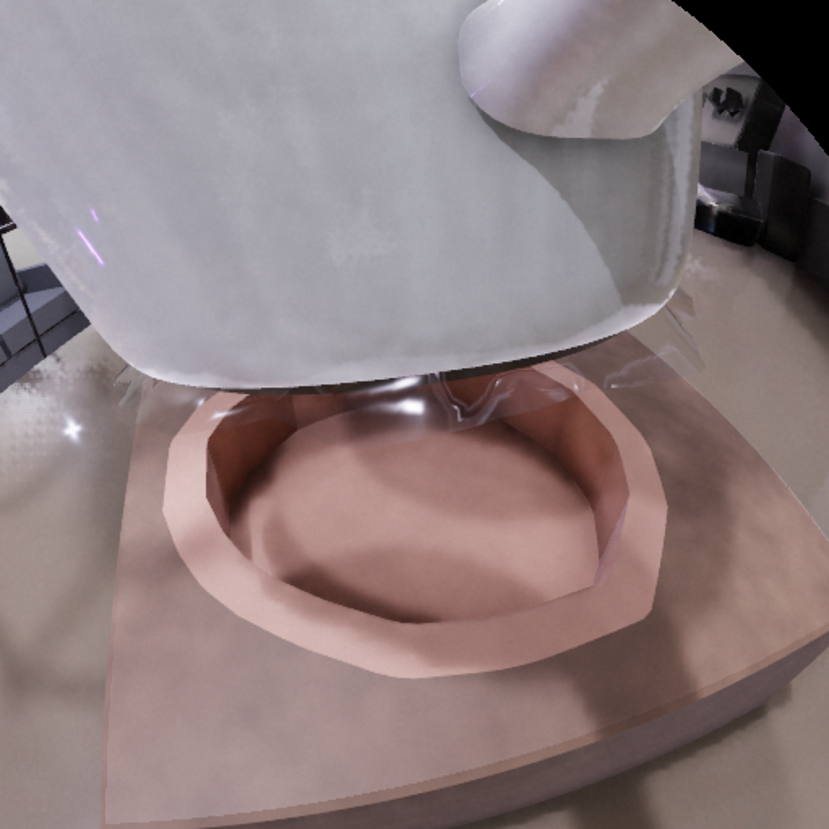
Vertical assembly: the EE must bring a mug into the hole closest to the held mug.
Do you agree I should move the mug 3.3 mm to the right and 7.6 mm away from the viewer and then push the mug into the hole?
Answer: Not yet. Swing the mug's tail end 8° to the right, pivoting on its lower end. Then make that move, and slide it straight in.
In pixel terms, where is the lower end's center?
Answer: (396, 277)
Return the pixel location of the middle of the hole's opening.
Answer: (422, 435)
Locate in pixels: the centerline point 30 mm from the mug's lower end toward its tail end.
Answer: (333, 66)
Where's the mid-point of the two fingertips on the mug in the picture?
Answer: (387, 5)
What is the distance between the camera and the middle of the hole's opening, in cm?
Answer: 9.4 cm
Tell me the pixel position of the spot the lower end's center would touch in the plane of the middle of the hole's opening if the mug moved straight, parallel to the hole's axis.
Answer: (403, 460)
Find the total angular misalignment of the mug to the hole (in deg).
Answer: 8°
